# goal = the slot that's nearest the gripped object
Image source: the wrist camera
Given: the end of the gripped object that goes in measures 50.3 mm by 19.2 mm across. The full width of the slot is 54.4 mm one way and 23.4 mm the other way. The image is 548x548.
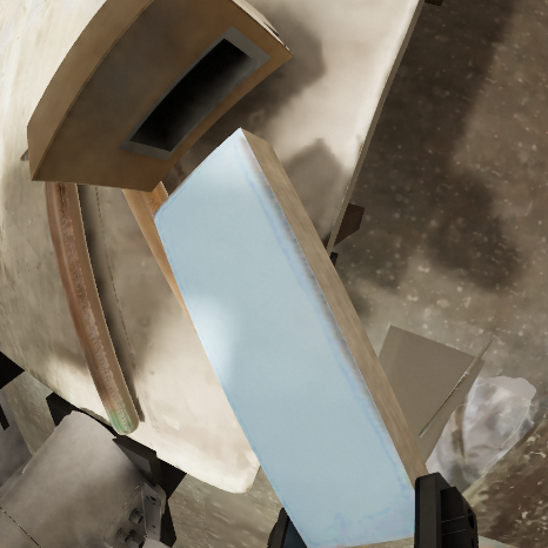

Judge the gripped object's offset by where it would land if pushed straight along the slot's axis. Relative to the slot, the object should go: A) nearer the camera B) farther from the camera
A

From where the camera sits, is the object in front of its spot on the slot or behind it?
behind

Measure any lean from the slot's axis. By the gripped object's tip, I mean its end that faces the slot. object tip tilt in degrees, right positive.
3

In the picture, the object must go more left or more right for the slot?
More right

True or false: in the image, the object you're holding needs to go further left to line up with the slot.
False
